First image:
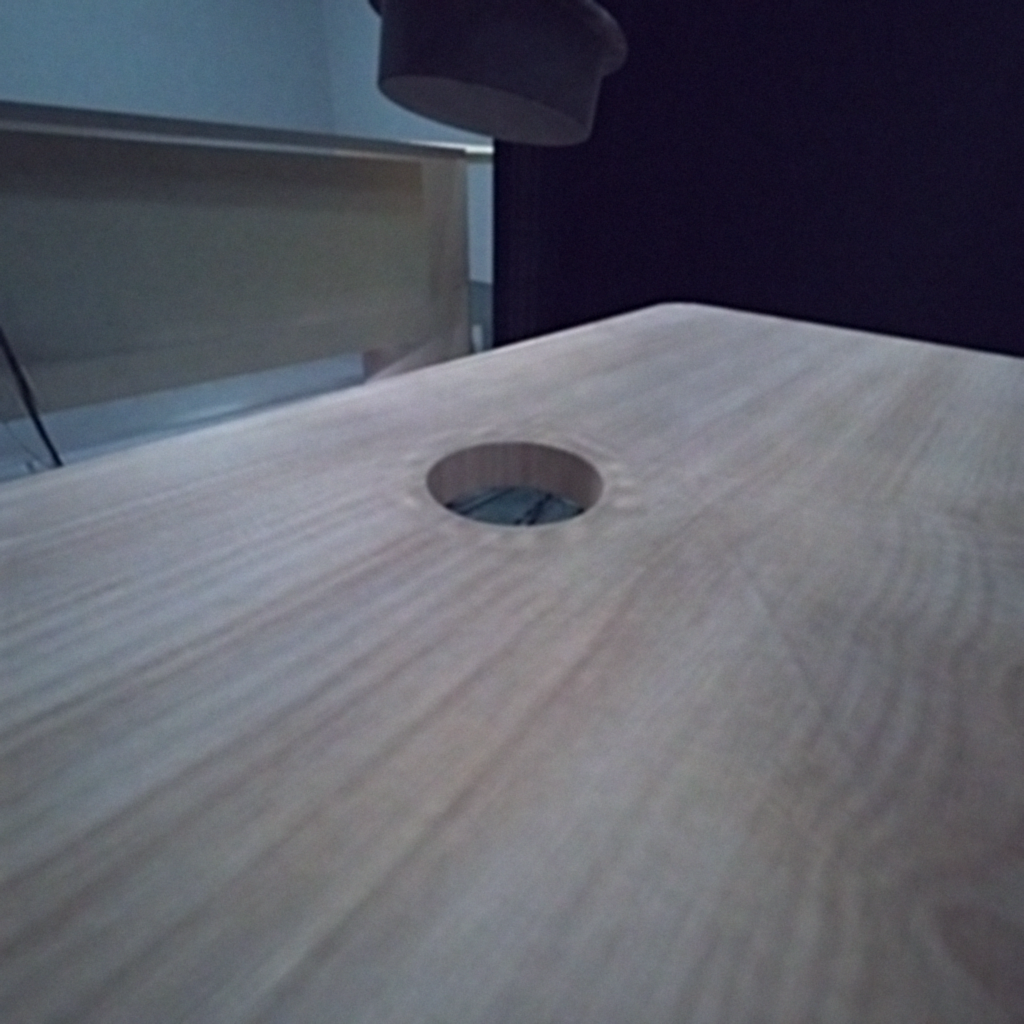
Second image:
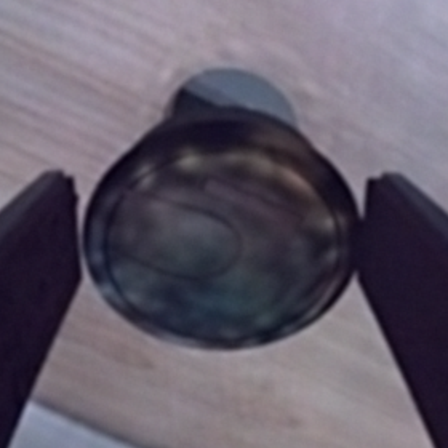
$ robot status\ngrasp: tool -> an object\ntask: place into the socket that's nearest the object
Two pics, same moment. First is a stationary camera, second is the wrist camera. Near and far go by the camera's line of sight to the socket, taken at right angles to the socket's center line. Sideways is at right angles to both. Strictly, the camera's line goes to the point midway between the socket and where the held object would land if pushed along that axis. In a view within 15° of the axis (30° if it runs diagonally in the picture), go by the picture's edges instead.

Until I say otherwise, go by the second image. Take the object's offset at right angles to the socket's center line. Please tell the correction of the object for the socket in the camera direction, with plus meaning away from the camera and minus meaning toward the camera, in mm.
+14 mm

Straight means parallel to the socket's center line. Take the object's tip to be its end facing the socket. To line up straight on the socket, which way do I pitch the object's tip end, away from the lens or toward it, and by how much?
Away from the lens, 2.9°

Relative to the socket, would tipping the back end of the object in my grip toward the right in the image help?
No

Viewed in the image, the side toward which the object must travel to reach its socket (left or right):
Left
